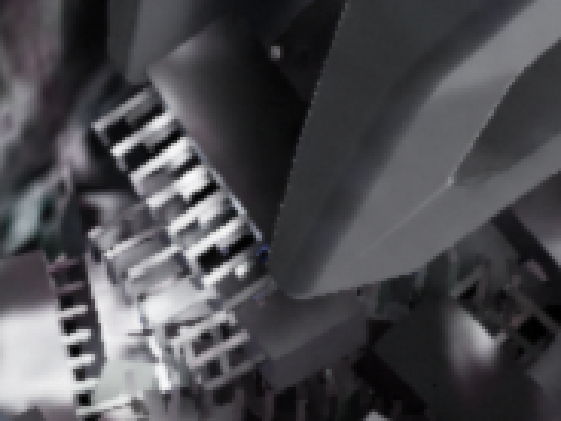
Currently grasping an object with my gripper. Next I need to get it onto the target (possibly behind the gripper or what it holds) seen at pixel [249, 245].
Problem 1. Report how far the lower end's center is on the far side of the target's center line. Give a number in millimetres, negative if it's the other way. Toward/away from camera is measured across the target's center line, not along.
0.0
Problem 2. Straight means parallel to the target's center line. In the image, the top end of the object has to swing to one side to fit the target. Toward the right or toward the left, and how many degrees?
Toward the right, 4°
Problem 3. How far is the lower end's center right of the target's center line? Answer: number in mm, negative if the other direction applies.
-0.2
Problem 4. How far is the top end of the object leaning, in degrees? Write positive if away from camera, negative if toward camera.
-18°
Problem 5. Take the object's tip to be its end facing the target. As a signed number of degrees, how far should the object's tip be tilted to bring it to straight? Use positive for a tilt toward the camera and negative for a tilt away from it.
+18°
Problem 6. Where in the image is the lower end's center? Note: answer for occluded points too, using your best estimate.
(239, 181)
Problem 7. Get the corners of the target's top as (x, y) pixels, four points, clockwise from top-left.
(135, 183), (226, 133), (367, 308), (272, 361)
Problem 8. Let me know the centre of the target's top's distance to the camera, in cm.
26.1 cm
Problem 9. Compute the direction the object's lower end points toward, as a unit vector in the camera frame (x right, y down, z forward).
[0.21, 0.22, 0.95]
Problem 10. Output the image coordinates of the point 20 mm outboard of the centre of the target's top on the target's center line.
(233, 94)
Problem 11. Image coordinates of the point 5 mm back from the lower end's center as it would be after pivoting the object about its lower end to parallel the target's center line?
(235, 143)
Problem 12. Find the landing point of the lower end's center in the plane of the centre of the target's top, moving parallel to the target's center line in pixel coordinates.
(246, 244)
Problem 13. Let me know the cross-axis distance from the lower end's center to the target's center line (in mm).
0.2
